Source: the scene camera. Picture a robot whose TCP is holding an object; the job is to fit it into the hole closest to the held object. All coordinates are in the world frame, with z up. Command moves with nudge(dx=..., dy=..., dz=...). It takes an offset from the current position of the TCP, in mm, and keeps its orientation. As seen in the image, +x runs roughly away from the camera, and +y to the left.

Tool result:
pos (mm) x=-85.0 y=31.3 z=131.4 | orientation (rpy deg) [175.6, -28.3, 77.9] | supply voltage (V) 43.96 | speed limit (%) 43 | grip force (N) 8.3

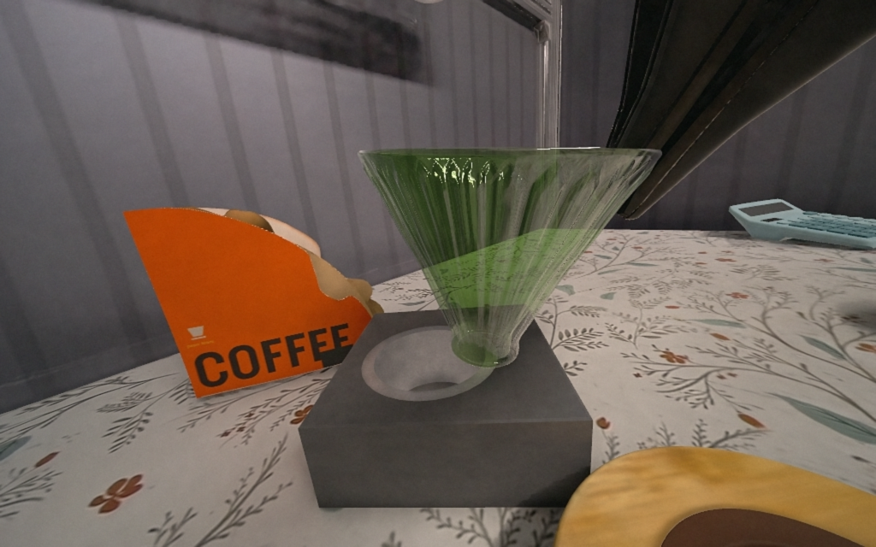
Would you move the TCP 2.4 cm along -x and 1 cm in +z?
nudge(dx=-24.0, dy=0.0, dz=10.0)

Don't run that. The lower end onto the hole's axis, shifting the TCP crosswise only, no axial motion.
nudge(dx=1.1, dy=25.2, dz=0.0)
